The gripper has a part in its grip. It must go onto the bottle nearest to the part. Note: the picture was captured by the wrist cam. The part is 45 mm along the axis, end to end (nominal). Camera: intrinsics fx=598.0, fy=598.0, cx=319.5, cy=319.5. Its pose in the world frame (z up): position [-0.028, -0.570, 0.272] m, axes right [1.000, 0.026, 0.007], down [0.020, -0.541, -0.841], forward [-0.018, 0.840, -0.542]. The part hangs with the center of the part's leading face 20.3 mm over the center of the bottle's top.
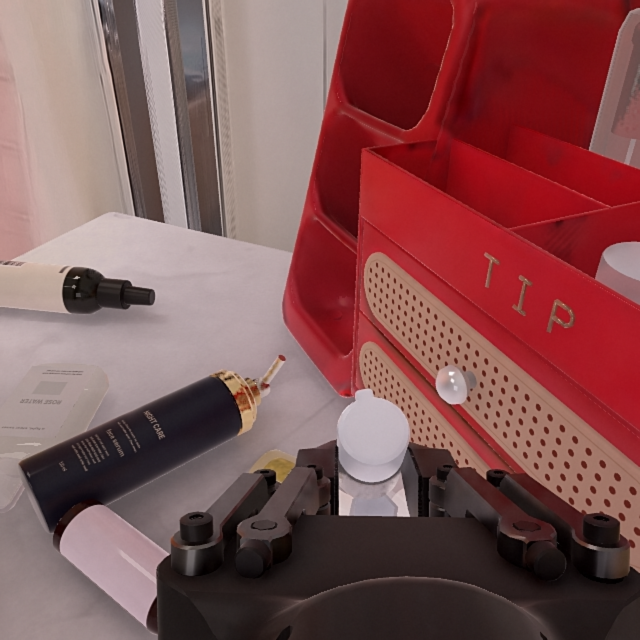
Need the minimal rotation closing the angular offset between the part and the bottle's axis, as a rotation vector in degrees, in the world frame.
[-28, 1, 0]
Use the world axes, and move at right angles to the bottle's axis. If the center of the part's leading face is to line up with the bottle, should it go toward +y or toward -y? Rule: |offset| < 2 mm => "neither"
-y
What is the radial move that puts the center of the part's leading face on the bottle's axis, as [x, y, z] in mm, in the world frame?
[3.3, -3.8, 0.0]
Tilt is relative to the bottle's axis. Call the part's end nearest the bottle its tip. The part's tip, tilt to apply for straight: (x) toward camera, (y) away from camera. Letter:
x
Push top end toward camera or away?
away
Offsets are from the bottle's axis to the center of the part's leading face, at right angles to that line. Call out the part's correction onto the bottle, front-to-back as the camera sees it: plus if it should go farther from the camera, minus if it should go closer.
-3 mm
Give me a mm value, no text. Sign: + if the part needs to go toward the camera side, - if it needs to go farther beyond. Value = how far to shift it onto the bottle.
3
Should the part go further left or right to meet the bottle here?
right
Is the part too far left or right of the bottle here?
left
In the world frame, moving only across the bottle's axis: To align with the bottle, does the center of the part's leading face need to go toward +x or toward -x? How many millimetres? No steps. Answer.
+x, 3 mm
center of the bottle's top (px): x=373, y=510
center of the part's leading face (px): x=367, y=467
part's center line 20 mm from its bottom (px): x=370, y=452
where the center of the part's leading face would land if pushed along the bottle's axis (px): x=365, y=502
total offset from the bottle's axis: 5 mm
